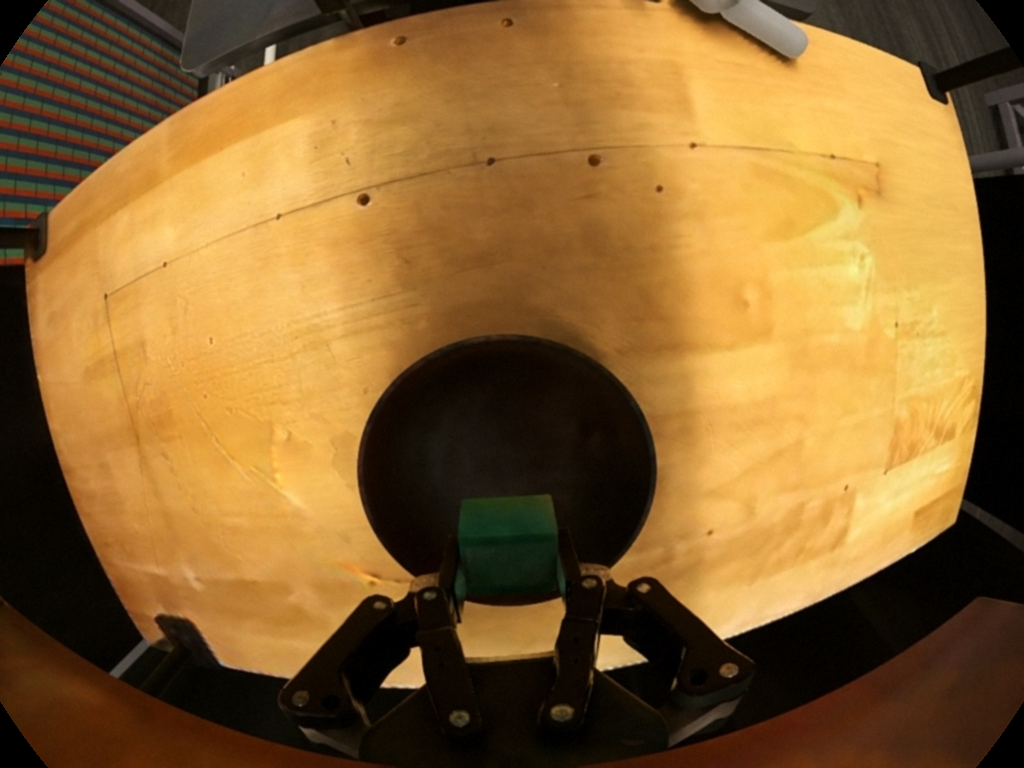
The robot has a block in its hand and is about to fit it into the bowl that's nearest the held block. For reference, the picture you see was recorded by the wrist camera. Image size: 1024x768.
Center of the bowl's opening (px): (506,491)
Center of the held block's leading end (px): (508,527)
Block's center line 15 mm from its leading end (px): (509,549)
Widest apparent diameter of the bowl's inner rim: 290 px
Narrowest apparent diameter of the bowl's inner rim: 260 px
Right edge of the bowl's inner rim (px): (651,489)
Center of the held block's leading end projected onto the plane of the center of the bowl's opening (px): (508,493)
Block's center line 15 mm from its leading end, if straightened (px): (508,545)

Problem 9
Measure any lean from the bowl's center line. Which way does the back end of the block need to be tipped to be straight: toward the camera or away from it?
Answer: The back end needs to be tipped toward the camera.

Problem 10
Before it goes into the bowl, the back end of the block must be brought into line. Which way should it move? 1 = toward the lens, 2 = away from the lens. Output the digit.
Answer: 1

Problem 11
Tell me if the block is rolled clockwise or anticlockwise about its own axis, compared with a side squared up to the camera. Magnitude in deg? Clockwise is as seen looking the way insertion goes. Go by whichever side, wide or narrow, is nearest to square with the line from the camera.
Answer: Anticlockwise, 1°

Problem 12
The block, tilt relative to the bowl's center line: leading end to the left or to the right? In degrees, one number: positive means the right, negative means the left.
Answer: -2

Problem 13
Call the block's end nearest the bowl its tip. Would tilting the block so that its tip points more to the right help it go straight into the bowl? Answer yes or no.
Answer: yes

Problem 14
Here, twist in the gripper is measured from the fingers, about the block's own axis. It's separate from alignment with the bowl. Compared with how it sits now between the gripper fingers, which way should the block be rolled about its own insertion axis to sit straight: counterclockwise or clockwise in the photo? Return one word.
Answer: counterclockwise

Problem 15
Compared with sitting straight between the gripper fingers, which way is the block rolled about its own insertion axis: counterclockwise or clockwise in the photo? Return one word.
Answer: clockwise

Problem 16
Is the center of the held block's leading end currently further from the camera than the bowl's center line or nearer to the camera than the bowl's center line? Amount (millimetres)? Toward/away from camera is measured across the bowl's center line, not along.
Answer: Further, 1 mm
